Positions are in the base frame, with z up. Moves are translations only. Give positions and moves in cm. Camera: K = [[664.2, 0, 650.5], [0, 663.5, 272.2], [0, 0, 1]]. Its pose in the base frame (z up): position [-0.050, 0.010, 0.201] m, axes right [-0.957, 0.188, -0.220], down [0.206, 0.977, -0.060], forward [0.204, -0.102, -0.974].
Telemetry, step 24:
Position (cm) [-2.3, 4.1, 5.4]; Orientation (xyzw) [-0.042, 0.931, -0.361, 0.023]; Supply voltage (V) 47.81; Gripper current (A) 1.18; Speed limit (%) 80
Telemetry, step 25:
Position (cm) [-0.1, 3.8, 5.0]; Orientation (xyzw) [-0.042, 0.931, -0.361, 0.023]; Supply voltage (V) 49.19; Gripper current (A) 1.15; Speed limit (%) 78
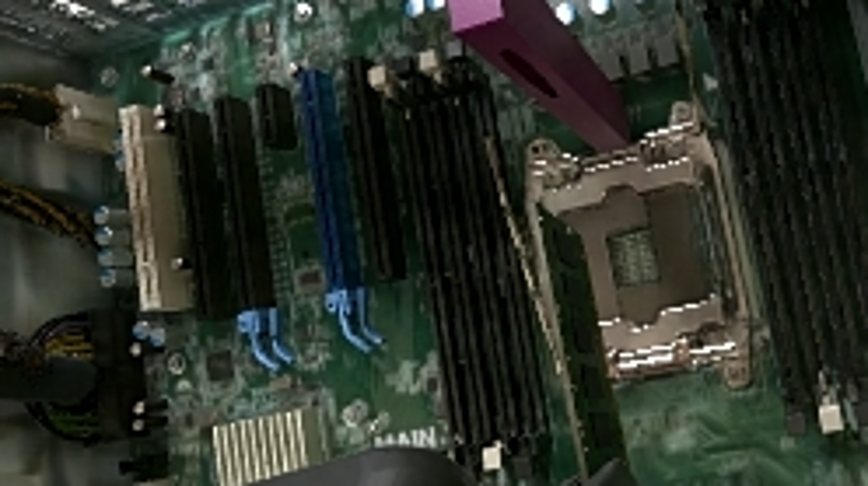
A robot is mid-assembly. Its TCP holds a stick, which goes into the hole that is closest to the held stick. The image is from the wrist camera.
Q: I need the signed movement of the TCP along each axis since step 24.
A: [2.2, -0.3, -0.4]
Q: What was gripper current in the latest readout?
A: 1.15 A
